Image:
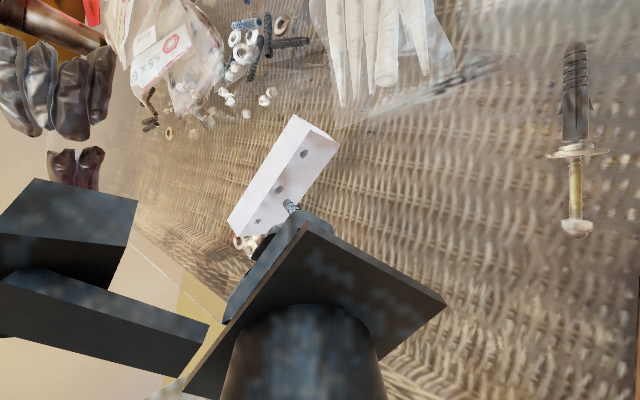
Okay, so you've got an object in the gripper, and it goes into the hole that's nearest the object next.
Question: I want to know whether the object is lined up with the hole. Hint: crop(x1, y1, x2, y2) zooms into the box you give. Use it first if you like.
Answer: crop(230, 170, 330, 270)
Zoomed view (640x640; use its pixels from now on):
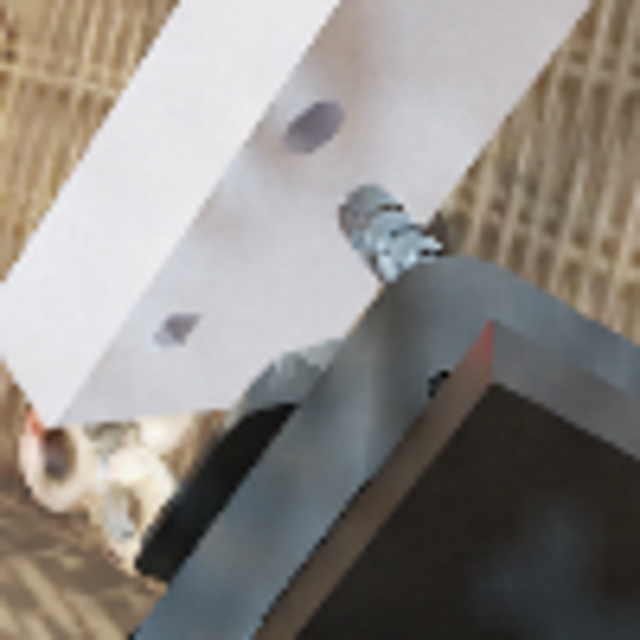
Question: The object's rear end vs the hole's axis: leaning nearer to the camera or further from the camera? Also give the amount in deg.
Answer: Hard to tell from this view: somewhere between 12.0° nearer and 16.0° further. A closer look or another angle would help.
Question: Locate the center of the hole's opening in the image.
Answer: (314, 128)
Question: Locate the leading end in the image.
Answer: (357, 202)
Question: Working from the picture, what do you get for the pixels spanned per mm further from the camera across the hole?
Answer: 3.9
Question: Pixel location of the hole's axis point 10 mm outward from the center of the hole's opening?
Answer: (353, 174)
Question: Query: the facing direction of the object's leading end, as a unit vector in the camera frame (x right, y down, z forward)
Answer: [-0.60, -0.65, 0.47]
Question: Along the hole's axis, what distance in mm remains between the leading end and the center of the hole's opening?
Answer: 14 mm
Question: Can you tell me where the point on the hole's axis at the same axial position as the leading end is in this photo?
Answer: (370, 194)
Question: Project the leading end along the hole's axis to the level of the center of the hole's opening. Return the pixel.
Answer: (301, 135)
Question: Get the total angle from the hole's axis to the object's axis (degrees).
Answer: 3.0
